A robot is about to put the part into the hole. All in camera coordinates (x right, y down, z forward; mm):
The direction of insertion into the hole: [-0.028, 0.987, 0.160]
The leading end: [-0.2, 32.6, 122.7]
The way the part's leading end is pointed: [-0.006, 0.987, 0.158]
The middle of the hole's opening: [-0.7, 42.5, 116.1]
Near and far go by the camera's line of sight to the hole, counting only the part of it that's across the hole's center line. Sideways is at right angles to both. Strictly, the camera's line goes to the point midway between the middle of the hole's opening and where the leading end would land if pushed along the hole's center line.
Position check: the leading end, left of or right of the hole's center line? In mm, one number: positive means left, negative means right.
-0.1
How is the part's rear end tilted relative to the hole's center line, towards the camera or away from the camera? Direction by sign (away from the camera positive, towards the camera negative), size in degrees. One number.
0
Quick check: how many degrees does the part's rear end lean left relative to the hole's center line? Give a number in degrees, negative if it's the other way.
1
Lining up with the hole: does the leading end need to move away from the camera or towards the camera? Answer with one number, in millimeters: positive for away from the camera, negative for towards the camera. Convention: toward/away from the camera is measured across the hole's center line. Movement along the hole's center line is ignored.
-8.0
